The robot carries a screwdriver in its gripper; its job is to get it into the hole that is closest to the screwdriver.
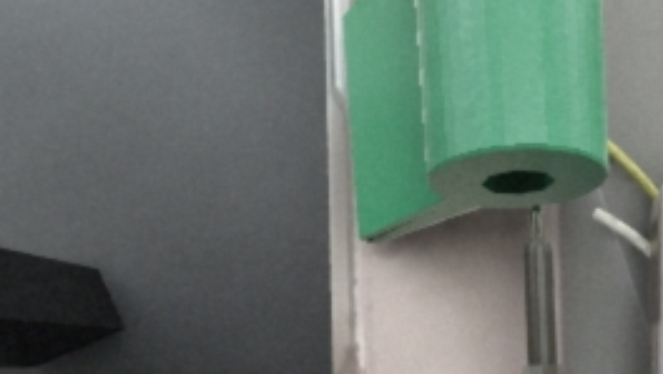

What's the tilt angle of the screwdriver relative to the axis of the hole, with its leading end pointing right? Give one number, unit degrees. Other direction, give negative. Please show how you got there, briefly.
Leading end at (535, 199)
30 mm back along its center line: (542, 365)
If it were straight, that would be at (544, 364)
The difference has a component of 1.6 px left
At about 5.37 px/mm, that's 1.6 / 5.37 = 0.3 mm
Its back end leans asin(0.3 / 30) = 1° that way, so its leading end points right
So: 1

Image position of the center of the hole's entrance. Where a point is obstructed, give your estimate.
(518, 183)

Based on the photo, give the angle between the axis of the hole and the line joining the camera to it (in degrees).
72°

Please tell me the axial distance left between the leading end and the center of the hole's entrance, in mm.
2.1 mm

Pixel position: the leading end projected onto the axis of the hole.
(518, 195)

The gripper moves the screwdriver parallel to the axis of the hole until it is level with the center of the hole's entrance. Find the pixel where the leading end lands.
(535, 188)
